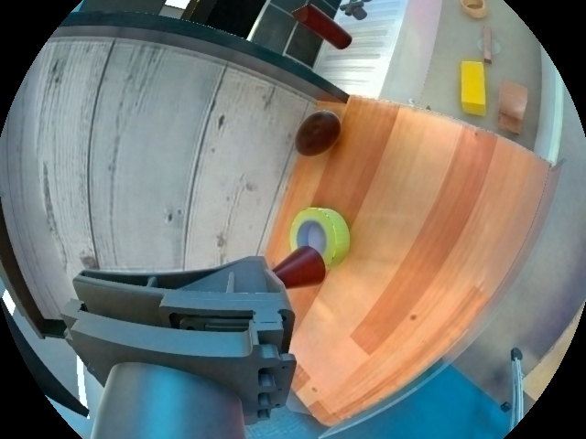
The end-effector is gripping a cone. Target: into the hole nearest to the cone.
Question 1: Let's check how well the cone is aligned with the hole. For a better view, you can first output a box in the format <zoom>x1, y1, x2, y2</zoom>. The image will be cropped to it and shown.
<zoom>240, 180, 410, 350</zoom>
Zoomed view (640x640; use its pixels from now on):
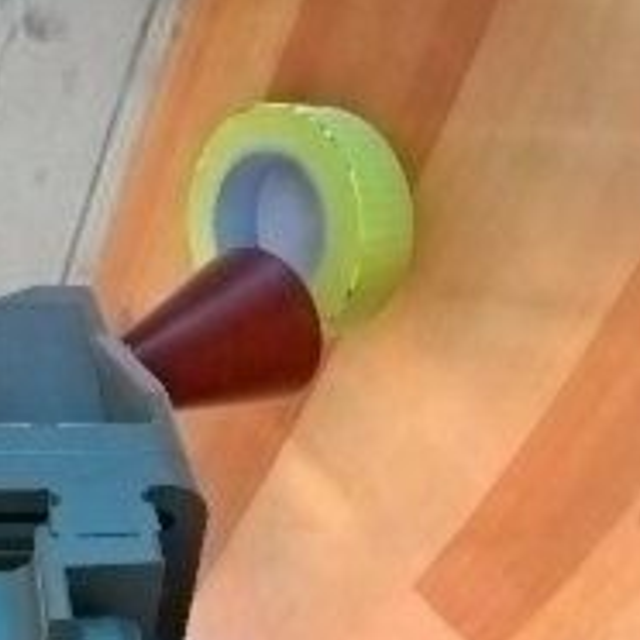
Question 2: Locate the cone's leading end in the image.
[258, 324]
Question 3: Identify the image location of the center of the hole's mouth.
[264, 226]
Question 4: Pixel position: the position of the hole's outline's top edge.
[254, 150]
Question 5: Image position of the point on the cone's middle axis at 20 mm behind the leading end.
[199, 348]
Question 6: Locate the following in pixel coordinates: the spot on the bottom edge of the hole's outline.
[274, 302]
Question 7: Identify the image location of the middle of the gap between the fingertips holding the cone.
[56, 362]
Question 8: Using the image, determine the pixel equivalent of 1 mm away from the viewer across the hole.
2.7
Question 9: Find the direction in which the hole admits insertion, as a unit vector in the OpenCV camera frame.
[0.76, 0.02, 0.65]
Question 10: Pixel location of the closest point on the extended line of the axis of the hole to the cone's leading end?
[217, 229]
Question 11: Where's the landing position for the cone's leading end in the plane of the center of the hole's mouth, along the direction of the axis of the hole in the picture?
[304, 314]
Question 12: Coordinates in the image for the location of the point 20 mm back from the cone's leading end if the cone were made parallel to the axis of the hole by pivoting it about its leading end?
[194, 335]
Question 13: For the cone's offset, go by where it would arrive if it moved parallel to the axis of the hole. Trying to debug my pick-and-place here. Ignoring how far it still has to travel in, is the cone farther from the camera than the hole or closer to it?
Closer
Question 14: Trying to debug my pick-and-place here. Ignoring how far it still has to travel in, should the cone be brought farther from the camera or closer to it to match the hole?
Farther
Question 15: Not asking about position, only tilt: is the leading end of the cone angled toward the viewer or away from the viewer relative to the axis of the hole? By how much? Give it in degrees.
3.2° away
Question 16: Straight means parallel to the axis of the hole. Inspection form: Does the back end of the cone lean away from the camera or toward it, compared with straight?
The back end leans 3.2° toward the camera.
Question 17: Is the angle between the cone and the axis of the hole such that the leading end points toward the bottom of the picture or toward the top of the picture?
Up
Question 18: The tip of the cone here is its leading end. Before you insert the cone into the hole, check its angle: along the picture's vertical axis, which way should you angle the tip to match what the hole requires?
Down
